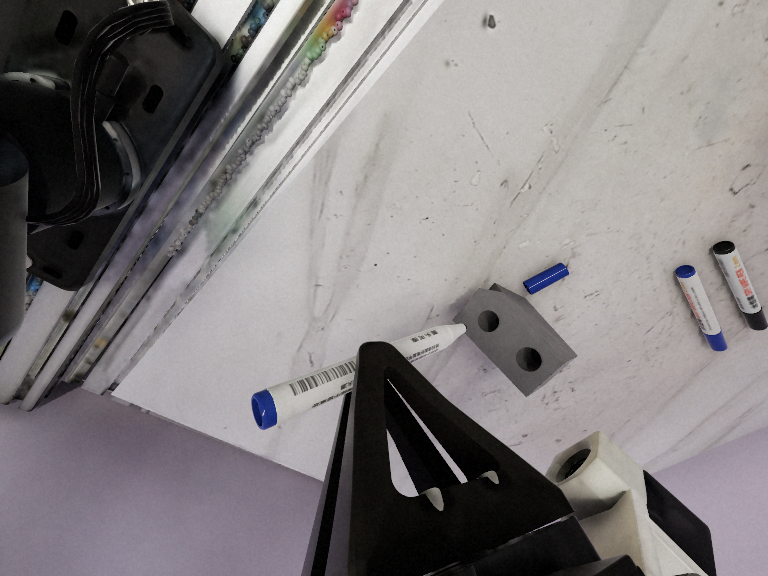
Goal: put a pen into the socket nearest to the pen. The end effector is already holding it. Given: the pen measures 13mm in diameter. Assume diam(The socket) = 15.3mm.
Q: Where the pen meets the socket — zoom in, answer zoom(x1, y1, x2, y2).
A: zoom(420, 280, 530, 390)
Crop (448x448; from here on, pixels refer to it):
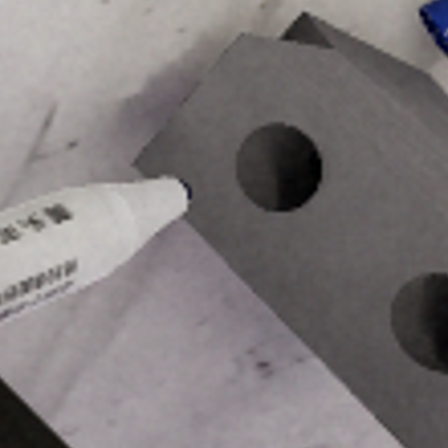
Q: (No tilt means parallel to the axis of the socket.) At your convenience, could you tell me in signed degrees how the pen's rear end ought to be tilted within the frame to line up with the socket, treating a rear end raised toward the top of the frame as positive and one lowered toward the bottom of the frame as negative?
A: +12°
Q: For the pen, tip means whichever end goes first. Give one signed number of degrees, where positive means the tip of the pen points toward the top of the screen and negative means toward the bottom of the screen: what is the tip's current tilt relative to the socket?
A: 12
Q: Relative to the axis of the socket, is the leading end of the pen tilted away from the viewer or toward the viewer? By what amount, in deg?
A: 7 degrees toward
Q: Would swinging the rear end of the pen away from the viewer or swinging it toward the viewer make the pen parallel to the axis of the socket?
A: toward
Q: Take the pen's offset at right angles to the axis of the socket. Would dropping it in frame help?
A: No
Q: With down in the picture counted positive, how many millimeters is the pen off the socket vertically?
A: 3 mm
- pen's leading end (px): (189,189)
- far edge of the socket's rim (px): (235,169)
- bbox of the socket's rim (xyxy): [235, 123, 321, 212]
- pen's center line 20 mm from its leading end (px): (113,220)
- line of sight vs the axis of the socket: 22 degrees
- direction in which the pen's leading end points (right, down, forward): [0.74, -0.14, 0.66]
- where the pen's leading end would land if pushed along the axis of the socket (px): (271,185)
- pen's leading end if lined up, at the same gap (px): (196,169)
